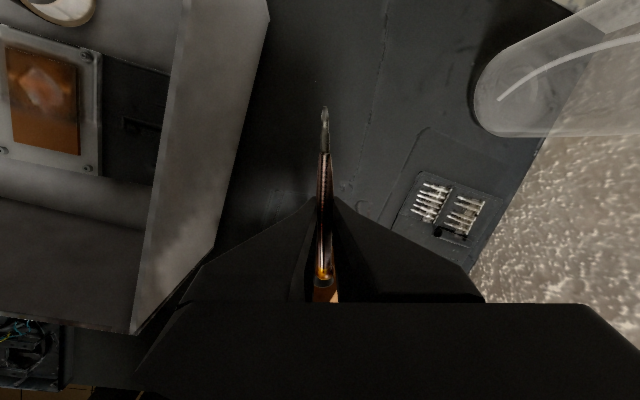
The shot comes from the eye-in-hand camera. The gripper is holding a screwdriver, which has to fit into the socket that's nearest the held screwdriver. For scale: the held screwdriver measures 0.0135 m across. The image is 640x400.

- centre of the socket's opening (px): (322, 280)
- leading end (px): (324, 272)
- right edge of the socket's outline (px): (332, 279)
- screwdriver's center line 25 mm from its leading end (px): (324, 248)
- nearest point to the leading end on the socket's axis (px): (322, 274)
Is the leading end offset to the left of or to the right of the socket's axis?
right
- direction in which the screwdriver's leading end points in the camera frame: [0.01, 0.83, 0.55]
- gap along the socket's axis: 4.8 mm
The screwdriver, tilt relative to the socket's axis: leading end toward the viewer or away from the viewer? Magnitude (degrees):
19 degrees away
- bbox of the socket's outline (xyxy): [312, 273, 332, 287]
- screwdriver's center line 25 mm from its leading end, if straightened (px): (324, 240)
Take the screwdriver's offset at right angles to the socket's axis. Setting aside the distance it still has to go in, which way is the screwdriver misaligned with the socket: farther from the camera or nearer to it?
Farther
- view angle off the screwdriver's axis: 36 degrees
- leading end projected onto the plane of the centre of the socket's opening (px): (324, 278)
